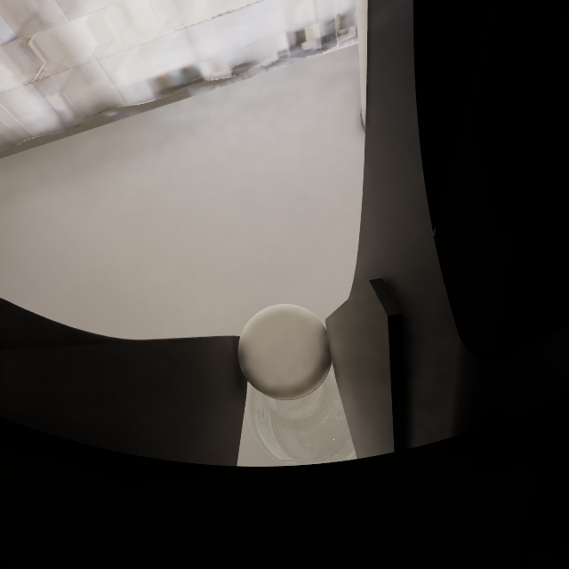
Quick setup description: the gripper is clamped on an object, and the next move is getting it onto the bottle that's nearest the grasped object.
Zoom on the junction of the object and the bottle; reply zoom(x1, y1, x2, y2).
zoom(220, 320, 400, 500)
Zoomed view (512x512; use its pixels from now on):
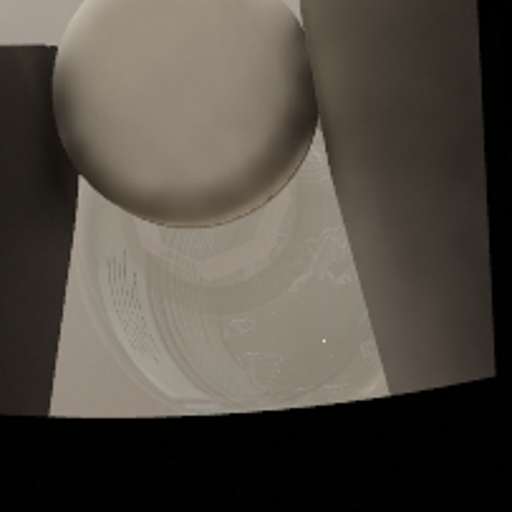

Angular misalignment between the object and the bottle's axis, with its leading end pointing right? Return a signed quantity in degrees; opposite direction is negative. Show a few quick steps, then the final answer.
Leading end at (192, 96)
10 mm back along its center line: (180, 82)
If it were straight, that would be at (174, 73)
The difference has a component of 6.1 px right
At about 9.4 px/mm, that's 6.1 / 9.4 = 0.6 mm
Its rear end leans asin(0.6 / 10) = 3° that way, so its leading end points left
So: -3

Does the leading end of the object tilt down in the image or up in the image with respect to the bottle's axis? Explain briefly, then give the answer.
Leading end at (192, 96)
10 mm back along its center line: (180, 82)
If it were straight, that would be at (174, 73)
The difference has a component of 9.4 px down in the image
At about 9.43 px/mm, that's 9.4 / 9.43 = 1.0 mm
Its rear end leans asin(1.0 / 10) = 6° that way, so its leading end points up in the image
So: Up

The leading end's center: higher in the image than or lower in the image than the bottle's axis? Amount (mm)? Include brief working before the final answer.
Leading end at (192, 96), bottle at (202, 187)
Gap along the axis ≈ 35.3 mm
Pushed straight on, it lands at (239, 156)
Its miss has a component of 29.1 px up in the image
Scale that way ≈ 7.16 px/mm
Offset = 29.1 / 7.16 = 4.1 mm
So: 4.1 mm higher

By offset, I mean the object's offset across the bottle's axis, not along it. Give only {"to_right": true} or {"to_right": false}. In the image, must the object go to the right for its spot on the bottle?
{"to_right": false}

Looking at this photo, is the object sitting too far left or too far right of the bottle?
It's sitting too far right.

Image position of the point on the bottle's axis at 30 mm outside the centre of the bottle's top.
(156, 144)

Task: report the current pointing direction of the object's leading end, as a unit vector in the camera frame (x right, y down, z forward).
[0.13, 0.32, 0.94]
